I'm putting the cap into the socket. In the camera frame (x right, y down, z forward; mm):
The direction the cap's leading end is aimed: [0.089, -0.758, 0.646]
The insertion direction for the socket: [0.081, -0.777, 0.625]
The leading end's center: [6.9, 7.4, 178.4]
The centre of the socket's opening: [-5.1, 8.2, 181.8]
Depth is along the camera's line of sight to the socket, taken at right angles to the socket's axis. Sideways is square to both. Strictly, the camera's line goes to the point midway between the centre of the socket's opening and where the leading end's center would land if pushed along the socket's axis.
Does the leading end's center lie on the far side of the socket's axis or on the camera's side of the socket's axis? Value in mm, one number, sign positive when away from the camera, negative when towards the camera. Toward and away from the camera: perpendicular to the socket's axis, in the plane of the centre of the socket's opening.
-3.8
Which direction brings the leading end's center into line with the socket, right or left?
left
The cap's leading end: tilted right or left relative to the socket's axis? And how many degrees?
1° right
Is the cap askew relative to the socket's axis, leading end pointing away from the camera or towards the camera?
away
